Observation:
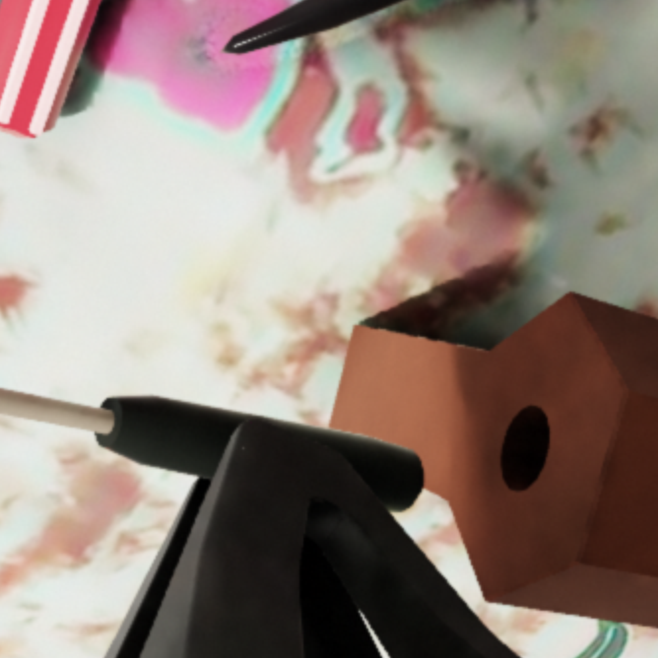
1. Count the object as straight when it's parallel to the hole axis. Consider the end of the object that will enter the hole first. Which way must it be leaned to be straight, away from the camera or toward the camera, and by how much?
Toward the camera, 18°
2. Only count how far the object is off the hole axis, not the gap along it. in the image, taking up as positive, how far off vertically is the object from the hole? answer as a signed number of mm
-8 mm
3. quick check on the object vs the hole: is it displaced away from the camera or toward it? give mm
away from the camera, 4 mm
